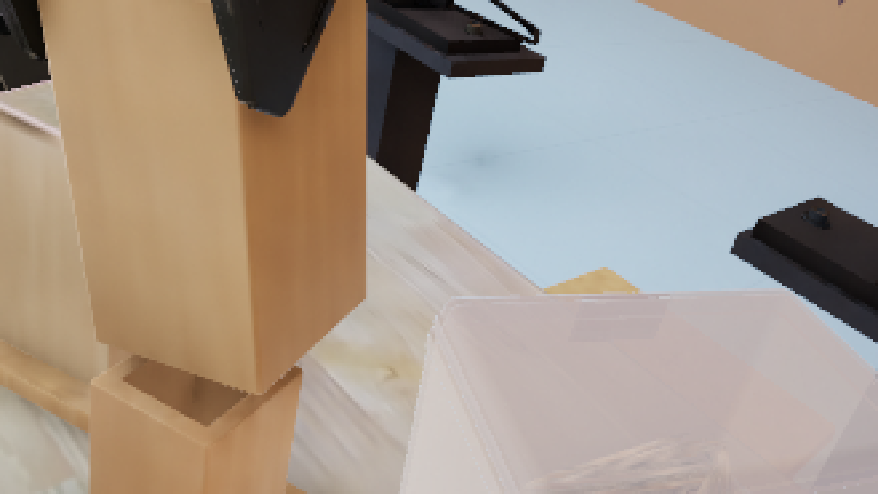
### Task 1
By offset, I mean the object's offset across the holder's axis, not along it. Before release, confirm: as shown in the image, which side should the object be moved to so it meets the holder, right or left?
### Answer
Left
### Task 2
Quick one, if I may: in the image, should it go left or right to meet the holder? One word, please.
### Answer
left
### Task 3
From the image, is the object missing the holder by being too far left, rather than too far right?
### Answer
No
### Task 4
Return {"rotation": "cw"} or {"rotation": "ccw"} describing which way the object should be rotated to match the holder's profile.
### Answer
{"rotation": "cw"}
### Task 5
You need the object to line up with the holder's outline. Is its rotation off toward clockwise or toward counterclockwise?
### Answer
It's off toward counterclockwise.
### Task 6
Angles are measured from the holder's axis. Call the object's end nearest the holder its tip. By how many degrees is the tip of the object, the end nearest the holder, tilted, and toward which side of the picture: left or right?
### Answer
9° to the right
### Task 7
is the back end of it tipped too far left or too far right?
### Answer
left
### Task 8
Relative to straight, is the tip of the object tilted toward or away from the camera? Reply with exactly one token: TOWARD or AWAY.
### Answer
TOWARD
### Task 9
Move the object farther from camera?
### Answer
No
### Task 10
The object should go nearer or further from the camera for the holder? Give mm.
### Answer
Nearer, 11.7 mm.
